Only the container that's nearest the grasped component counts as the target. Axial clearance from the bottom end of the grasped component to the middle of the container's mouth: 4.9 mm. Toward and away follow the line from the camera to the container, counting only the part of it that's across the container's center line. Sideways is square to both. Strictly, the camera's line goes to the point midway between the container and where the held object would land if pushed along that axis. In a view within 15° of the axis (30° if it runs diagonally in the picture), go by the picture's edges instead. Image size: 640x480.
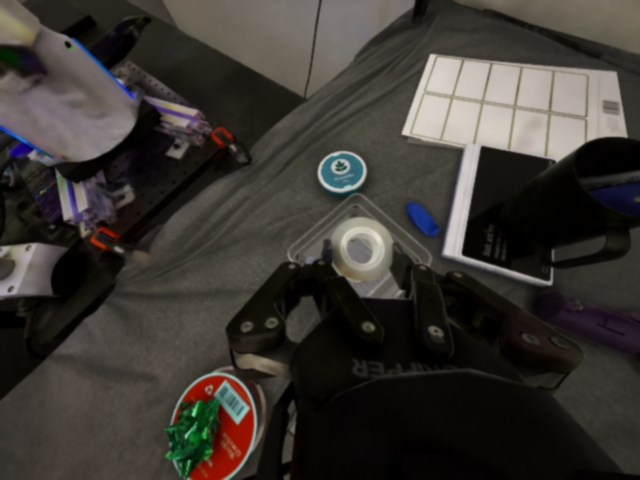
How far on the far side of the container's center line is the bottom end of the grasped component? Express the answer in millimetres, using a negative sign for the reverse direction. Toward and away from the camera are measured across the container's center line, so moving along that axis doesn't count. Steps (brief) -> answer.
Lower end at (357, 251), container at (356, 254)
Gap along the axis ≈ 4.9 mm
Pushed straight in, it lands at (357, 253)
Its miss has a component of 2.0 px away from the camera
Scale that way ≈ 1.03 px/mm
Offset = 2.0 / 1.03 = 1.9 mm
Final answer: 1.9
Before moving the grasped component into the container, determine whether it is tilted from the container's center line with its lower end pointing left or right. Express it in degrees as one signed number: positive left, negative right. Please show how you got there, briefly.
Lower end at (357, 251)
10 mm back along its center line: (360, 249)
If it were straight, that would be at (358, 248)
The difference has a component of 1.4 px right
At about 1.18 px/mm, that's 1.4 / 1.18 = 1.2 mm
Its tail end leans asin(1.2 / 10) = 7° that way, so its lower end points left
Final answer: 7
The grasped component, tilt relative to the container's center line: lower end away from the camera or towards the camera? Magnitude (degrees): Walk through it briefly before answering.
Lower end at (357, 251)
10 mm back along its center line: (360, 249)
If it were straight, that would be at (358, 248)
The difference has a component of 0.7 px towards the camera
At about 1.1 px/mm, that's 0.7 / 1.1 = 0.6 mm
Its tail end leans asin(0.6 / 10) = 3° that way, so its lower end points away from the camera
Final answer: Away, 3 degrees
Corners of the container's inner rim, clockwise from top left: (286, 252), (357, 191), (433, 257), (356, 334)
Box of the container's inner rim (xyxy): [286, 191, 433, 334]
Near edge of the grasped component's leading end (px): (348, 280)
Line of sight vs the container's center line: 15 degrees
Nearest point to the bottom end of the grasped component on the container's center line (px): (357, 253)
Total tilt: 8 degrees
